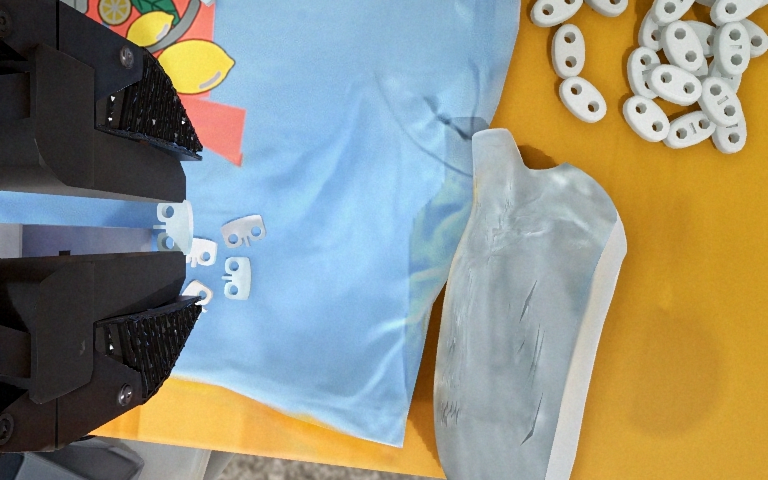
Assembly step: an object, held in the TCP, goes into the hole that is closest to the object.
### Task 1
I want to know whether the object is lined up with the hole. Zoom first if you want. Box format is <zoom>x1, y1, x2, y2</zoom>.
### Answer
<zoom>20, 70, 310, 360</zoom>
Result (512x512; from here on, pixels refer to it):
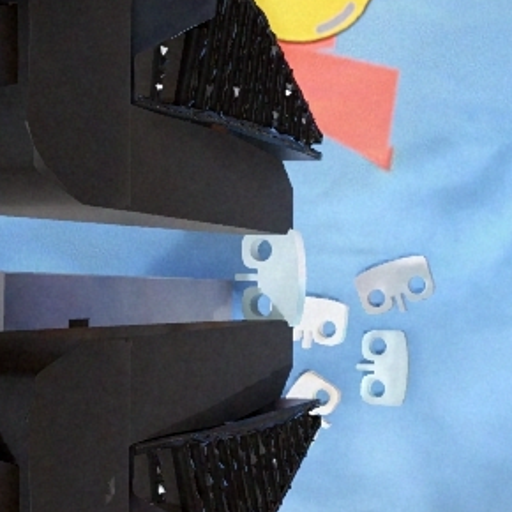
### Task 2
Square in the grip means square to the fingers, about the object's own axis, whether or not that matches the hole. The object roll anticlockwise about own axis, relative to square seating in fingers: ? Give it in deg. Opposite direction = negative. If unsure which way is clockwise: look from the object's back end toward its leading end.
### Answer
0.5
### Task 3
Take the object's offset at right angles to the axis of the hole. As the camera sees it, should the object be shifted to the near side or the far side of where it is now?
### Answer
the near side
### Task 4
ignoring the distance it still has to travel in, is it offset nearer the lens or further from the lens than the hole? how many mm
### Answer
further from the lens, 8.7 mm
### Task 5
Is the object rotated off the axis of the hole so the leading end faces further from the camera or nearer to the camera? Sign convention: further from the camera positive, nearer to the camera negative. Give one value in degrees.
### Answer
5.6
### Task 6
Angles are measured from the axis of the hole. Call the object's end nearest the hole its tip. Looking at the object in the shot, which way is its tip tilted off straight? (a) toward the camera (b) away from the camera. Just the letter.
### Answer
b
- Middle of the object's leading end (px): (239, 277)
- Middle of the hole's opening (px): (77, 378)
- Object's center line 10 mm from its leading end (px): (290, 277)
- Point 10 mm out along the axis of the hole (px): (133, 379)
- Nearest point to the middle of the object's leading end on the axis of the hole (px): (216, 381)
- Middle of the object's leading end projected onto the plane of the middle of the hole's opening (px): (107, 274)
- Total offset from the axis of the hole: 0.0210 m
